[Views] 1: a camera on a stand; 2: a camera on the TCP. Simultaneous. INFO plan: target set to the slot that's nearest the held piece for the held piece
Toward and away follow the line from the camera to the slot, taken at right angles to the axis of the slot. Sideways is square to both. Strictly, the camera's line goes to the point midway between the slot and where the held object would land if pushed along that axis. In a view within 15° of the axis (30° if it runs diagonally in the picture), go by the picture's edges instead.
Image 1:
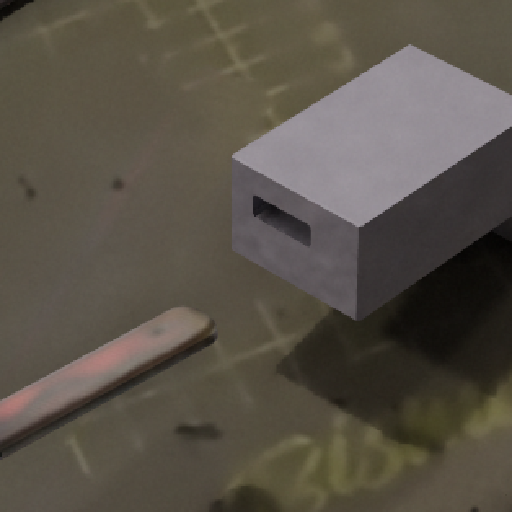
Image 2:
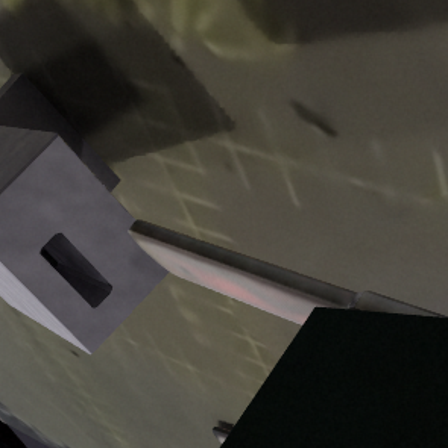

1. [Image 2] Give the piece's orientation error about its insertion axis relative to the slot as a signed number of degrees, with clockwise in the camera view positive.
-5°
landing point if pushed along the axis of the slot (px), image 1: (295, 259)
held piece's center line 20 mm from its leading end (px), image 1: (111, 369)
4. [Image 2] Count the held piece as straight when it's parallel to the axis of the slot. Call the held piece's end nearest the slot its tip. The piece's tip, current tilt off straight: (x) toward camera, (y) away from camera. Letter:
x
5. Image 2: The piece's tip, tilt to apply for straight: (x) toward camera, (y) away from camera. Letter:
y
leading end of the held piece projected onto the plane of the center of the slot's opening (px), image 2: (92, 226)
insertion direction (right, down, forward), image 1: [0.67, -0.45, 0.60]
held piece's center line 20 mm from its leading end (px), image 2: (229, 274)
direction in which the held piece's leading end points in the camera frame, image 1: [0.77, -0.42, 0.47]
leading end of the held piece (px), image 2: (146, 243)
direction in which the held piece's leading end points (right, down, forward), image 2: [-0.53, -0.23, 0.82]
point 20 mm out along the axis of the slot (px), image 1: (200, 273)
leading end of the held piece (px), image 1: (208, 317)
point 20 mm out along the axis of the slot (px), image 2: (124, 291)
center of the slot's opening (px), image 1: (281, 220)
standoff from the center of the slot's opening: 22 mm
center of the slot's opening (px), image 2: (77, 270)
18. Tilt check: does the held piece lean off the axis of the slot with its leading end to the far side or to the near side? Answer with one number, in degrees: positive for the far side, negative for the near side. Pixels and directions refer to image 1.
-8
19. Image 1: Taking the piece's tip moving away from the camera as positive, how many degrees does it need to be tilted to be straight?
8°
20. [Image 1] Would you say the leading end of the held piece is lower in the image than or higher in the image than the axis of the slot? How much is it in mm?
7 mm lower
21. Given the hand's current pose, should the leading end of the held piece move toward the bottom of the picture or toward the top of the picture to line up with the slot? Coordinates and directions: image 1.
up
